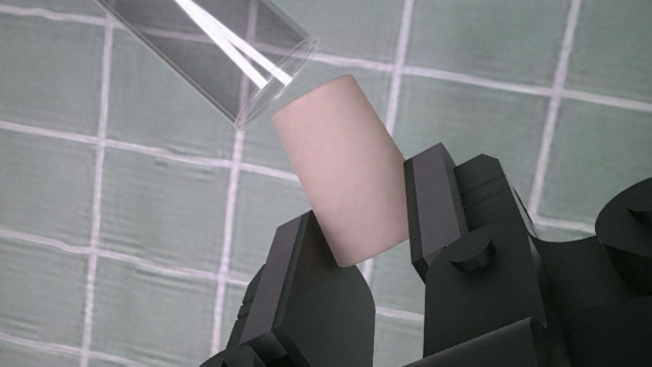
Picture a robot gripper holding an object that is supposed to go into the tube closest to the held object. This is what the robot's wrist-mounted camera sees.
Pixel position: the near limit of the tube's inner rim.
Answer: [273, 81]
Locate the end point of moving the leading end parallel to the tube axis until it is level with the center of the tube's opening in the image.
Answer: [292, 78]
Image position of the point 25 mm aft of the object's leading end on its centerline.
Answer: [381, 226]
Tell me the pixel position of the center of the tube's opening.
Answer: [280, 86]
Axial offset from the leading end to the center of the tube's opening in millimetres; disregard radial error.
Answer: 4.1 mm
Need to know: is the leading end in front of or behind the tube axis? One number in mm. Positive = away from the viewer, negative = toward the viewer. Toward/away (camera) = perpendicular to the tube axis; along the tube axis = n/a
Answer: 4.5
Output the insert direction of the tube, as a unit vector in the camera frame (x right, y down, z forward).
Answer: [-0.75, -0.67, 0.01]
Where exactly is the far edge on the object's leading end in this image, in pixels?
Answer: [314, 98]
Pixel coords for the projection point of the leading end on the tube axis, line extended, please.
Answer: [299, 103]
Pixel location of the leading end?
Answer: [310, 95]
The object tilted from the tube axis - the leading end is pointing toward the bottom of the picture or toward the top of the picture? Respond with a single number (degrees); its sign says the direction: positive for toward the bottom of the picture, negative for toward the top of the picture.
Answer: -20
